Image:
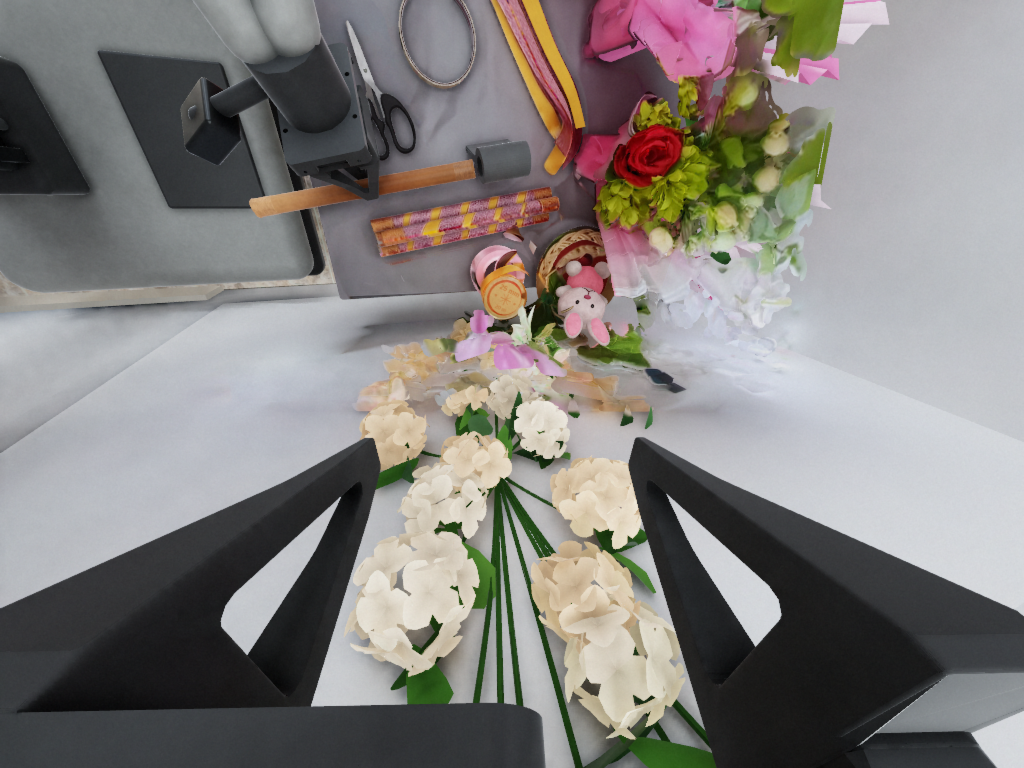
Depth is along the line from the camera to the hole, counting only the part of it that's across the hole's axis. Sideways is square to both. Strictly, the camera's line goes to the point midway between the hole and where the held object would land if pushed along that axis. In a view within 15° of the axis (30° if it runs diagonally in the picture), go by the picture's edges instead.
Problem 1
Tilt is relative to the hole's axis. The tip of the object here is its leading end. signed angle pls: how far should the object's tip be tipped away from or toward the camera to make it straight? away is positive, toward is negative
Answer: +9°
